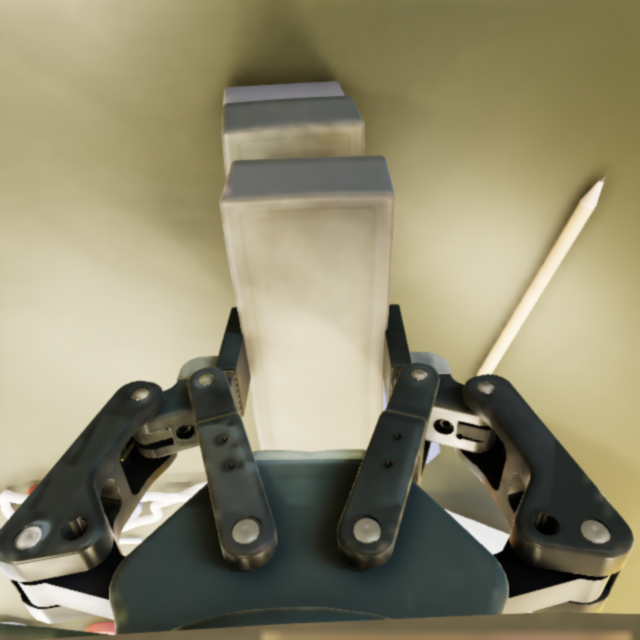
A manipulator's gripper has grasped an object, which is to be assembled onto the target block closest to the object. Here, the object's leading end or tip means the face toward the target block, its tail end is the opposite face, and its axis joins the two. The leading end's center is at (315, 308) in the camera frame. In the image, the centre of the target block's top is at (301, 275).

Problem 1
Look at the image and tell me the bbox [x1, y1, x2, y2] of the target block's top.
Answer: [218, 120, 365, 384]
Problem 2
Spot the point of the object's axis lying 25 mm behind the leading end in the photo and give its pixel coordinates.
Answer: (315, 351)
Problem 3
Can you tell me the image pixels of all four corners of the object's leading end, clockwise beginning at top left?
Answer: (230, 158), (385, 152), (374, 411), (268, 414)
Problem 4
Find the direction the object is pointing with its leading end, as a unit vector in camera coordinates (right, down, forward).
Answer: [-0.01, -0.63, 0.77]
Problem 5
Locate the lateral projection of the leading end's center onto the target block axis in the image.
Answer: (305, 302)
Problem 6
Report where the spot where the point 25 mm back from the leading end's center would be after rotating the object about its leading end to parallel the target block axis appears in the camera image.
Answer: (323, 351)
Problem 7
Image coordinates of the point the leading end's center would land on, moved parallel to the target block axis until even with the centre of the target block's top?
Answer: (310, 281)
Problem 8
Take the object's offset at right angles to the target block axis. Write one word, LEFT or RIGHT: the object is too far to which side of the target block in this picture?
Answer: RIGHT
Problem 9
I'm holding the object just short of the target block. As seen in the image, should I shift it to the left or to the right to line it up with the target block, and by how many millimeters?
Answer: To the left, 3.4 mm
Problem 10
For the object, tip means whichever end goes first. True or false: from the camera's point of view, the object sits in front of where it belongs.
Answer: False
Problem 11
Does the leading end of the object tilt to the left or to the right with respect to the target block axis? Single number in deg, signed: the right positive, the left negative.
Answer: 6
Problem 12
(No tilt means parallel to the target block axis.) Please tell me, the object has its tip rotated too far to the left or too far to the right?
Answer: Too far to the right.
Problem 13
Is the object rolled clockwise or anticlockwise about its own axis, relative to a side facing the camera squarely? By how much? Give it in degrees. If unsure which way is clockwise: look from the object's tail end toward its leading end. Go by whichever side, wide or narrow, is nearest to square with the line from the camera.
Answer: anticlockwise, 2 degrees
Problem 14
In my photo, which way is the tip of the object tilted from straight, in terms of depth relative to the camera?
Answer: Away from the camera
